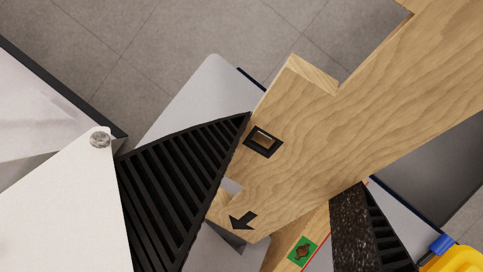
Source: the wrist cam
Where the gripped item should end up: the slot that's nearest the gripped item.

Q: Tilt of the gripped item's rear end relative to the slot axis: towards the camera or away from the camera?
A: towards
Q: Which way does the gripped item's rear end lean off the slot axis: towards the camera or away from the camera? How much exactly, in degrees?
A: towards, 13°
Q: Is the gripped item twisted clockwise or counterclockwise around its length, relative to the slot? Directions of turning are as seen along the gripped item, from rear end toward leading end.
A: counterclockwise
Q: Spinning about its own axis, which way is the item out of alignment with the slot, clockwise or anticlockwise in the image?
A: It's out anticlockwise.
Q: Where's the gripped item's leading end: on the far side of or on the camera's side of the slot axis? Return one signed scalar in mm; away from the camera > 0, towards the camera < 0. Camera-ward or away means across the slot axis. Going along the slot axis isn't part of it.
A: 0.1
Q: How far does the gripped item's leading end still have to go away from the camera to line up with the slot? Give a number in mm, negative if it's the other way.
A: -0.1
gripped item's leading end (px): (223, 220)
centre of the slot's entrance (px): (218, 225)
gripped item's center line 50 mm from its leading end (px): (243, 201)
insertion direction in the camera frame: [-0.57, 0.57, 0.59]
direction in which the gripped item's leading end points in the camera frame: [-0.39, 0.56, 0.73]
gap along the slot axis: 11.1 mm
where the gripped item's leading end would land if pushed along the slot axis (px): (218, 224)
